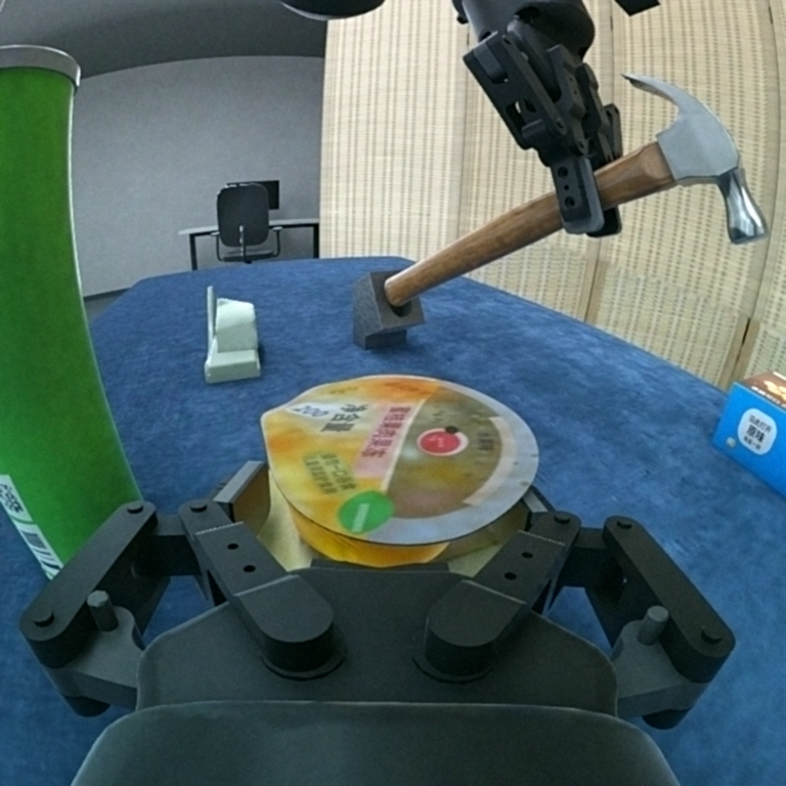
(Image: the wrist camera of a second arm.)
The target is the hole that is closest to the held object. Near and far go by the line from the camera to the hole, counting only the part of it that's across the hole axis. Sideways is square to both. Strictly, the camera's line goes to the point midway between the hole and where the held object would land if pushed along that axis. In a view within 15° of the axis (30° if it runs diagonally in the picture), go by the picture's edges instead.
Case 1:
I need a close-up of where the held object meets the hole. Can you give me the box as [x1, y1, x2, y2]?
[330, 230, 450, 350]
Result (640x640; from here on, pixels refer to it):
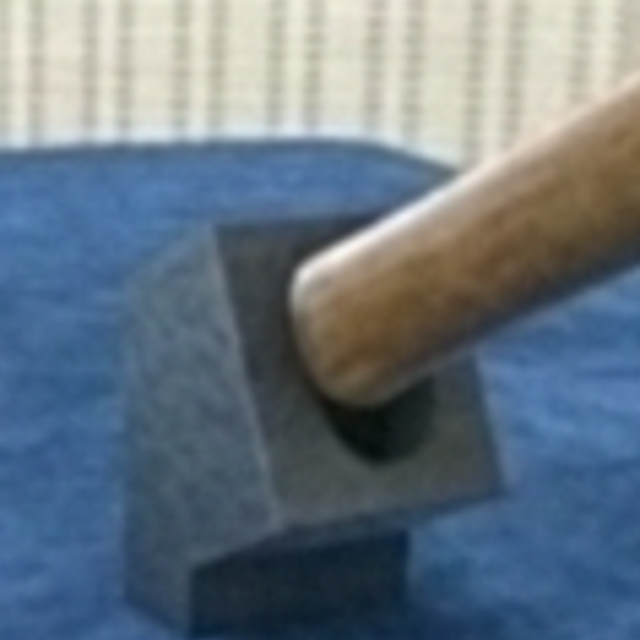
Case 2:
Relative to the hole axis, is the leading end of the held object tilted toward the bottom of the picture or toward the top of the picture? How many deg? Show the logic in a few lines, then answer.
Leading end at [341, 333]
50 mm back along its center line: [507, 241]
If it were straight, that would be at [509, 245]
The difference has a component of 3.9 px toward the top of the picture
At about 6.52 px/mm, that's 3.9 / 6.52 = 0.6 mm
Its rear end leans asin(0.6 / 50) = 1° that way, so its leading end points toward the bottom of the picture
Answer: 1° down
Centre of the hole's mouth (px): [372, 375]
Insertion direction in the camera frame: [-0.51, 0.06, 0.86]
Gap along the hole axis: 2.9 mm
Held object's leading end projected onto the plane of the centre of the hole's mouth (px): [333, 338]
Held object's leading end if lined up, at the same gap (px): [380, 370]
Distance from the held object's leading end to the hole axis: 9.6 mm
